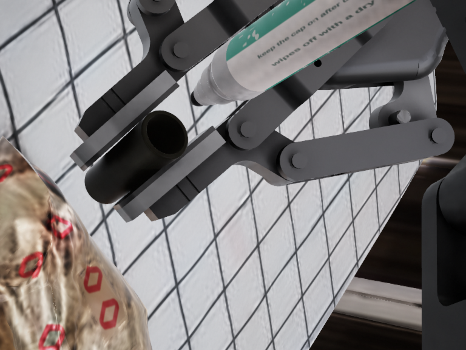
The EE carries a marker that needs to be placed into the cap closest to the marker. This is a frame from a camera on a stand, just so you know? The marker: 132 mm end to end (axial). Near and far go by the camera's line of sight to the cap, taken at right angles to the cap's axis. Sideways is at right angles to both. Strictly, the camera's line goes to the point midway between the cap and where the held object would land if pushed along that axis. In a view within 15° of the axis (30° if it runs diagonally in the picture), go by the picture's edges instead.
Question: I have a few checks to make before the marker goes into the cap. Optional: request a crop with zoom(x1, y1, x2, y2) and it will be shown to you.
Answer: zoom(70, 10, 270, 210)
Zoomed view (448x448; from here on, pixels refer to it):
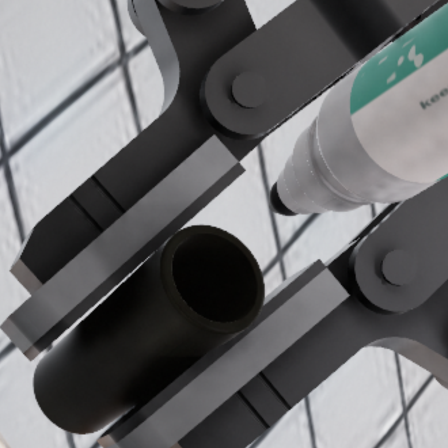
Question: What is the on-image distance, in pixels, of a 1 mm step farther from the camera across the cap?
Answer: 5.8
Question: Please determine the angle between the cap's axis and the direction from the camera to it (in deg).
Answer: 38 degrees
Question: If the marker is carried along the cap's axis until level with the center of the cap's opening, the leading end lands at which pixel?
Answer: (172, 290)
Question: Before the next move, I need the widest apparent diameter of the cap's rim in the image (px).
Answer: 97 px
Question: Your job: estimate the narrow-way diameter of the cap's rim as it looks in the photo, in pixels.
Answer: 76 px
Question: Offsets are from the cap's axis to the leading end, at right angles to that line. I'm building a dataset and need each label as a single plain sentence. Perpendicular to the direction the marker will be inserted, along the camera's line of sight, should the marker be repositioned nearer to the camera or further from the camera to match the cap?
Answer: It should be repositioned further from the camera.
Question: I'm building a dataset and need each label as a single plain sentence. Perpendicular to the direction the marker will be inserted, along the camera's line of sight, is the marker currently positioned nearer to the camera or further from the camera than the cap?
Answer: It is positioned nearer to the camera.
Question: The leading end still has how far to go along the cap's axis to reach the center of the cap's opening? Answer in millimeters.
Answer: 27.1 mm
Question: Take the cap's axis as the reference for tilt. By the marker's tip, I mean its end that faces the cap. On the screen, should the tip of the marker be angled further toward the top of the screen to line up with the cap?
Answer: No
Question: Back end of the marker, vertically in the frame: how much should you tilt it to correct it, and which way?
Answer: 3°, up
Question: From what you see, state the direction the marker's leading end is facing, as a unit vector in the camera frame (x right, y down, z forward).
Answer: [-0.45, 0.23, 0.86]
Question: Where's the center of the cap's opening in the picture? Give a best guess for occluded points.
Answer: (215, 277)
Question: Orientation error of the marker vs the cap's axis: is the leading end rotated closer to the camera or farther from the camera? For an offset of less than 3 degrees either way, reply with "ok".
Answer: Farther
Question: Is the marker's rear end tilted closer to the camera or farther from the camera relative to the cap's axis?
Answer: Closer
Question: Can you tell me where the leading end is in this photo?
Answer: (273, 206)
